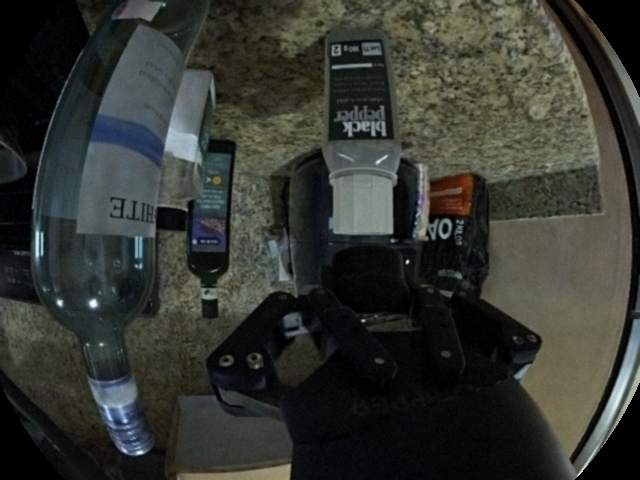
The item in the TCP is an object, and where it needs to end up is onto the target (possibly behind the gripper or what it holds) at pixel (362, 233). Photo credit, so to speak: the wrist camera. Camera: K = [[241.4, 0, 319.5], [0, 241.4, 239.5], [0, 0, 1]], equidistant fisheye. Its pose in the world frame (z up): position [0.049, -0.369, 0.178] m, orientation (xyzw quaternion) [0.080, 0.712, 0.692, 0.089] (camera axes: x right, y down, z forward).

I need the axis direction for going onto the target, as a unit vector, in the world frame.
[0.00, 0.00, -1.00]

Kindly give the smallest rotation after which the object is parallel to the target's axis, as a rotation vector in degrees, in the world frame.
[-24, 5, 0]

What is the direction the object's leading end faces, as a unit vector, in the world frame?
[0.09, 0.41, -0.91]

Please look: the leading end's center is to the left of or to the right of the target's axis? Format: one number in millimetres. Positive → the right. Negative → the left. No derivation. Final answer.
2.9

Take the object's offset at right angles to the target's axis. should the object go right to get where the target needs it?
no

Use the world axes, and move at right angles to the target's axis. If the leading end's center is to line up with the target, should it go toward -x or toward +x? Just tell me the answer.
+x

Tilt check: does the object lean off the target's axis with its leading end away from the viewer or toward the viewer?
Away

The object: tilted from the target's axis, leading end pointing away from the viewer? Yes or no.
Yes

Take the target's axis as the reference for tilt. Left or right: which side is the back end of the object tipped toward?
Right

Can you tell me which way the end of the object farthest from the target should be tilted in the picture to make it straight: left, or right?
Left

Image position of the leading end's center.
(366, 259)

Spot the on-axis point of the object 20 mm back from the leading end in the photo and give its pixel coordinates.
(368, 289)

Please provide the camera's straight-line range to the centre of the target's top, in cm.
16.6 cm

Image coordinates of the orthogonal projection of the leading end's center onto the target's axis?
(362, 258)

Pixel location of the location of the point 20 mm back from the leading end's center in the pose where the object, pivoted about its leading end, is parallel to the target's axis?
(365, 289)

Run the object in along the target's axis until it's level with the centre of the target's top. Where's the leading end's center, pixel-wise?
(367, 232)
